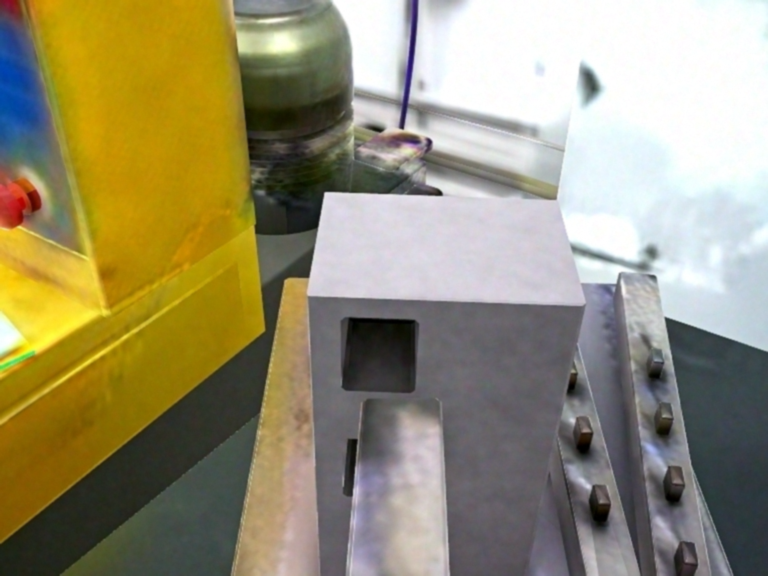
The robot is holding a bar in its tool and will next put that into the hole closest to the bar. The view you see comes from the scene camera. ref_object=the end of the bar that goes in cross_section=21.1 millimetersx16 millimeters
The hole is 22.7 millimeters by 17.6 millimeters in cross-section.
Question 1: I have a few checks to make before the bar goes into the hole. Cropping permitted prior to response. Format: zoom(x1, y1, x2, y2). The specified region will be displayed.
zoom(220, 116, 680, 576)
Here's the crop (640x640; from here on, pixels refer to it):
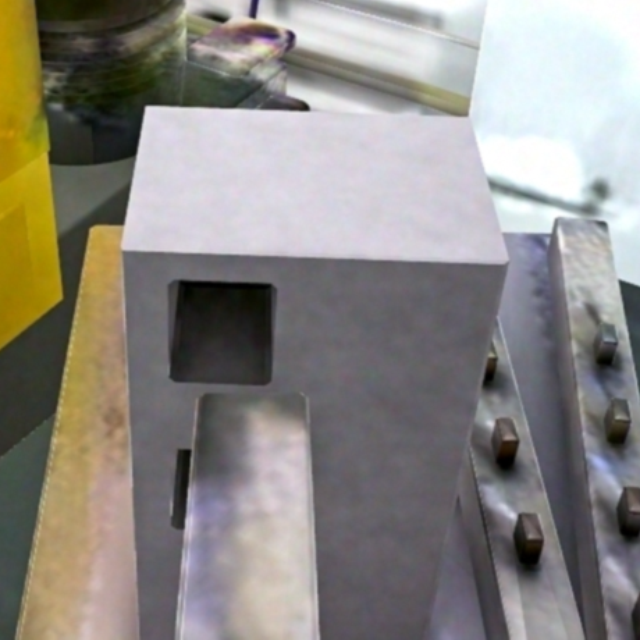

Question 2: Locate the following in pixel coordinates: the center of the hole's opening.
(221, 334)

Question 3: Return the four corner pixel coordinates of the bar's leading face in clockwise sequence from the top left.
(196, 388), (308, 387), (308, 497), (203, 498)

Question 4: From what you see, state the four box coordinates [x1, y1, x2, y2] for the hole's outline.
[167, 279, 277, 385]

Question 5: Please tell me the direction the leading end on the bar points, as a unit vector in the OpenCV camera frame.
[0.03, -0.50, 0.86]

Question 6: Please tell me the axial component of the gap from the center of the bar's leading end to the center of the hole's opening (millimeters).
24.7

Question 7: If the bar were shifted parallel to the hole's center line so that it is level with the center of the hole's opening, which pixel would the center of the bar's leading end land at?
(256, 333)

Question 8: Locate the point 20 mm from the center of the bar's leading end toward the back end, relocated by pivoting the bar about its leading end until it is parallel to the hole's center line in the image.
(252, 556)

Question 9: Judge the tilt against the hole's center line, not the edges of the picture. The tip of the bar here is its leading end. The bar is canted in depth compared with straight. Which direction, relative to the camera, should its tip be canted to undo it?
Toward the camera

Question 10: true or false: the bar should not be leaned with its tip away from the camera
true

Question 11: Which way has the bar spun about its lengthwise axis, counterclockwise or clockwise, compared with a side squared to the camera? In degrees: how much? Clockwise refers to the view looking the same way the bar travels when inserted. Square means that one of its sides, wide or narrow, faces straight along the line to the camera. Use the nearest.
2° counterclockwise

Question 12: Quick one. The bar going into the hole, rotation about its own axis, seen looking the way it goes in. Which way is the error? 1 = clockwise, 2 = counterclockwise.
2

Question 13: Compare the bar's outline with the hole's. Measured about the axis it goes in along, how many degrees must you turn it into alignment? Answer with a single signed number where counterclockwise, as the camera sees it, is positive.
-4 degrees

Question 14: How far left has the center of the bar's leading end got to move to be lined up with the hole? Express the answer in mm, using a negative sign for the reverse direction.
5.8
